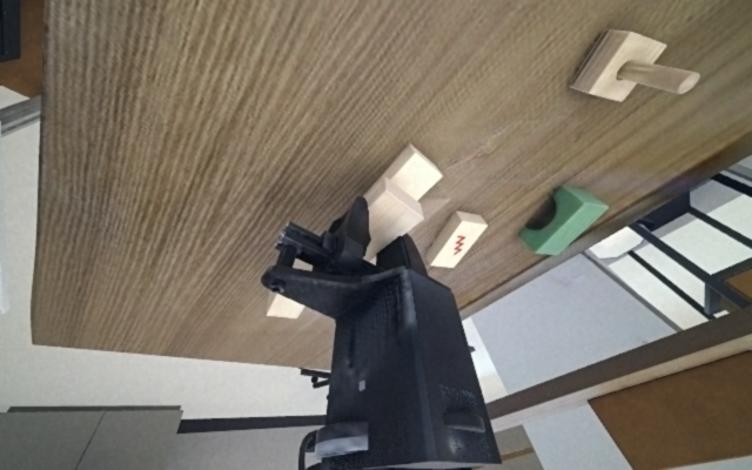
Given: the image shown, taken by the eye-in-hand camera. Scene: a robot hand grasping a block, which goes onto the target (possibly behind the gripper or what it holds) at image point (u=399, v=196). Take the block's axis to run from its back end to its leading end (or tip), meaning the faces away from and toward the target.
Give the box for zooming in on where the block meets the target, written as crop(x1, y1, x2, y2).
crop(240, 60, 470, 290)
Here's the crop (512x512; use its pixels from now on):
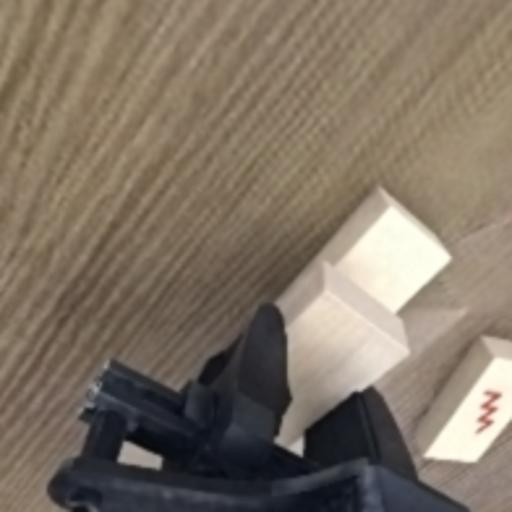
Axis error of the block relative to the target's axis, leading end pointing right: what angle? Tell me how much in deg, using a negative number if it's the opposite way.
9
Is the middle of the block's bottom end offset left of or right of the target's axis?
Left
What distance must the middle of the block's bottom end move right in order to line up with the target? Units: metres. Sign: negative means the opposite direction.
0.0235
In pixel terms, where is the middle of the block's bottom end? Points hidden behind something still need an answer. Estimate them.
(293, 355)
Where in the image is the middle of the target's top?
(355, 303)
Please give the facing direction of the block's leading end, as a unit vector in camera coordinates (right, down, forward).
[-0.01, -0.70, 0.71]
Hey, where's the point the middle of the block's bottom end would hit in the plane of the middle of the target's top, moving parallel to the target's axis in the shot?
(283, 313)
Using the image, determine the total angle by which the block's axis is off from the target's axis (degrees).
9°
